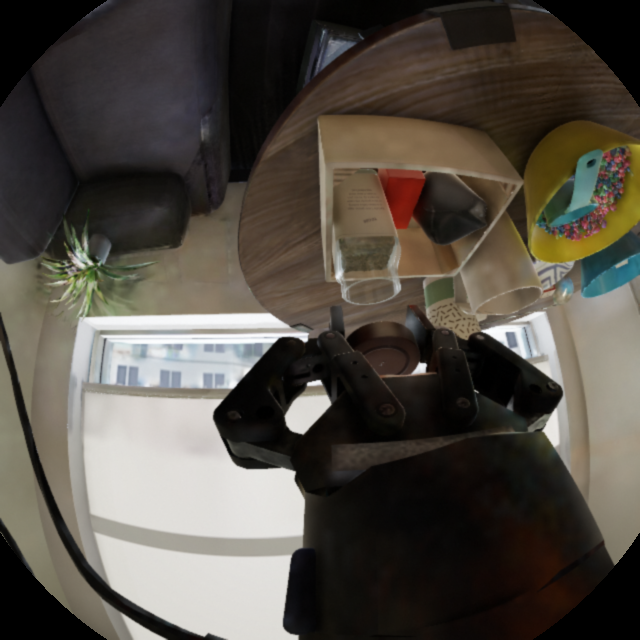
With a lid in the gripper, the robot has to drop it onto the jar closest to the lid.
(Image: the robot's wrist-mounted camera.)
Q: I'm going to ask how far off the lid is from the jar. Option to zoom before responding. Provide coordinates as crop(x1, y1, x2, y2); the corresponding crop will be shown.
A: crop(310, 260, 460, 410)
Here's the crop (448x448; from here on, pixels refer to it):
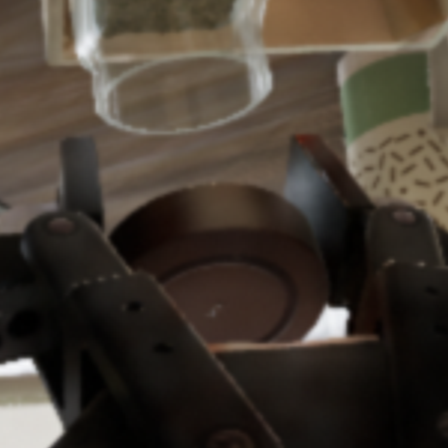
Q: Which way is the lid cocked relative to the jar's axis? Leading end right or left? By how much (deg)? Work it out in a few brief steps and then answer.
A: Leading end at (207, 265)
10 mm back along its center line: (214, 304)
If it were straight, that would be at (213, 315)
The difference has a component of 2.1 px right
At about 5.16 px/mm, that's 2.1 / 5.16 = 0.4 mm
Its back end leans asin(0.4 / 10) = 2° that way, so its leading end points left
=> 2° left
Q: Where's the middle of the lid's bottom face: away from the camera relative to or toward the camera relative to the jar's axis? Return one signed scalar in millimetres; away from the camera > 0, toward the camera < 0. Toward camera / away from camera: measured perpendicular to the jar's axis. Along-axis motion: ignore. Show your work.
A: Leading end at (207, 265), jar at (184, 96)
Gap along the axis ≈ 37.4 mm
Pushed straight on, it lands at (180, 96)
Its miss has a component of 0.7 px toward the camera
Scale that way ≈ 2.01 px/mm
Offset = 0.7 / 2.01 = 0.3 mm
=> -0.3
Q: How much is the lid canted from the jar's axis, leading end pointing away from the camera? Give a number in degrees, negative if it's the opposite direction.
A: 29
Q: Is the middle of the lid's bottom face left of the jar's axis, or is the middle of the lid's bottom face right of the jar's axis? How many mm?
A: 0.8 mm left
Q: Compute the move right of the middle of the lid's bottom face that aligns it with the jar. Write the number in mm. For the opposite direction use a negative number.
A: 0.8
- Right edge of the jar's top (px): (272, 82)
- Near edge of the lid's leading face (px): (192, 184)
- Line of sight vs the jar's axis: 65°
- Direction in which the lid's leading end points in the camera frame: [0.02, -0.65, 0.76]
